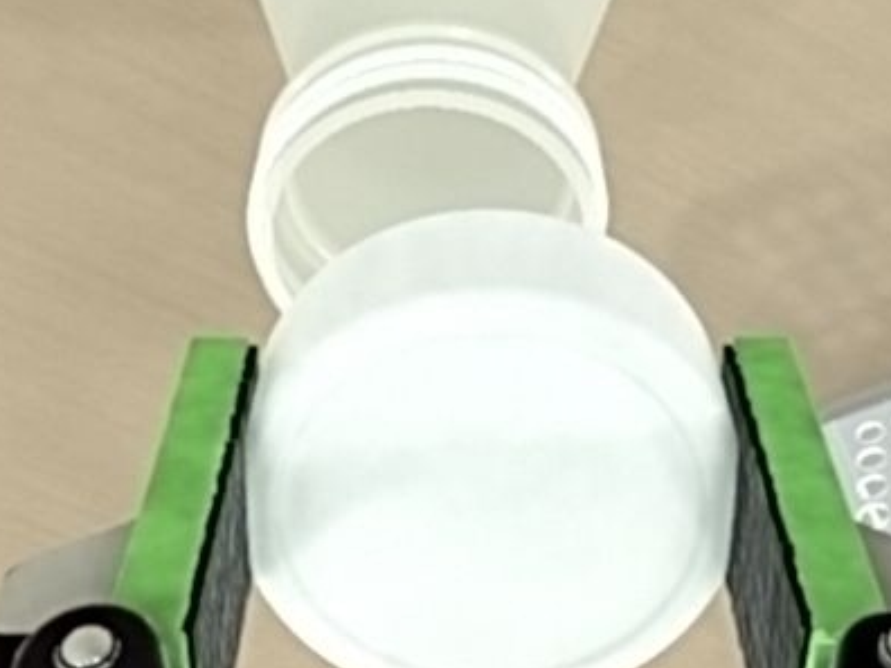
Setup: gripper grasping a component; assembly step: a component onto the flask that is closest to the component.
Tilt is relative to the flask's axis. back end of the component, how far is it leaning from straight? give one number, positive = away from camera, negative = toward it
-5°

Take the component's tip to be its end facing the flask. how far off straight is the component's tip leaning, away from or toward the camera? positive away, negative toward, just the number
+5°

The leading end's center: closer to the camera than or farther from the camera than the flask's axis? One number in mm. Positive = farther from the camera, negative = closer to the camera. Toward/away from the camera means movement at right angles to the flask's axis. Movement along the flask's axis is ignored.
+7.3

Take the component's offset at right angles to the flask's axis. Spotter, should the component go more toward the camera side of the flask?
Yes

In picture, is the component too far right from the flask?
Yes

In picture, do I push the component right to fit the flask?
No

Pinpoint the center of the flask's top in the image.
[430, 243]

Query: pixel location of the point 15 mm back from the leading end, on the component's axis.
[489, 495]

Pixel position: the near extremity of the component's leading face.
[488, 205]

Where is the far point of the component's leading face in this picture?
[487, 592]

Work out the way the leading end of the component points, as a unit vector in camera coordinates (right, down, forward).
[-0.01, -0.36, 0.93]

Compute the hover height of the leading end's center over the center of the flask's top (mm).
23.3 mm

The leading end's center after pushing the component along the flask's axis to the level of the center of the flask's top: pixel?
[483, 289]

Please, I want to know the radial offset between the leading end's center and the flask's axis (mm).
10.1 mm
